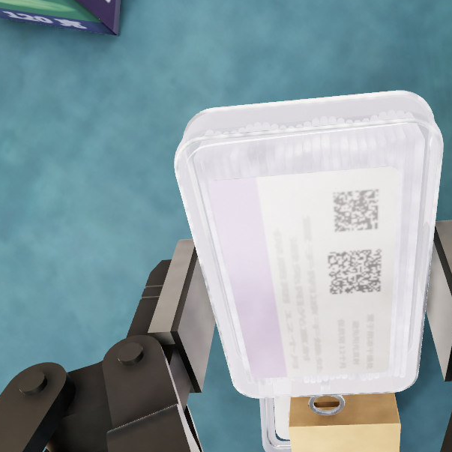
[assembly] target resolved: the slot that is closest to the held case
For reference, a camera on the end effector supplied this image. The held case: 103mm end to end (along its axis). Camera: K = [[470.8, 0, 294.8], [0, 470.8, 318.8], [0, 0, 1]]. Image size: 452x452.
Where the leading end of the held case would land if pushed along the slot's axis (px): (327, 416)
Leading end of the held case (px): (327, 414)
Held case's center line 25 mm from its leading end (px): (323, 365)
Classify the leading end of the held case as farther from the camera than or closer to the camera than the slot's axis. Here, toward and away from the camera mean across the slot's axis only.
Closer
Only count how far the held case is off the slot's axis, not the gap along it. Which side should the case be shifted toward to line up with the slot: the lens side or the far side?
the far side
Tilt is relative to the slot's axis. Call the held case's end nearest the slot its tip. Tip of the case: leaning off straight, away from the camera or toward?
Away
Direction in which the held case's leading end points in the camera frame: [0.10, 0.75, 0.65]
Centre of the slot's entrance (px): (326, 404)
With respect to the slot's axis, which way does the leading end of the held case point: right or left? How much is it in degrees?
1° right
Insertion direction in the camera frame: [0.09, 0.82, 0.56]
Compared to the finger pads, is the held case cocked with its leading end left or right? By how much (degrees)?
0°
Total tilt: 6°
